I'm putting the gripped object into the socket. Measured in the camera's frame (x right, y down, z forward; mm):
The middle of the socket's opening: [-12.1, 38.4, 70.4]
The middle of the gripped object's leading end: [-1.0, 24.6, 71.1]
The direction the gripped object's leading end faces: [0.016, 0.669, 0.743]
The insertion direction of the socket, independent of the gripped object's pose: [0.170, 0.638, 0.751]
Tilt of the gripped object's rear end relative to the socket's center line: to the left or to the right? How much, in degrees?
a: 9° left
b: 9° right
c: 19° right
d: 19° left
b
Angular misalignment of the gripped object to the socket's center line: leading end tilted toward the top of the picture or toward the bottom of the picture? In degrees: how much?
down, 2°
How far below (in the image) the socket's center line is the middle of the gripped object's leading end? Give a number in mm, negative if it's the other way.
-11.0
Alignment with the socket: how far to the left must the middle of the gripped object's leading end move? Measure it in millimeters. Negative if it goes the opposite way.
12.4
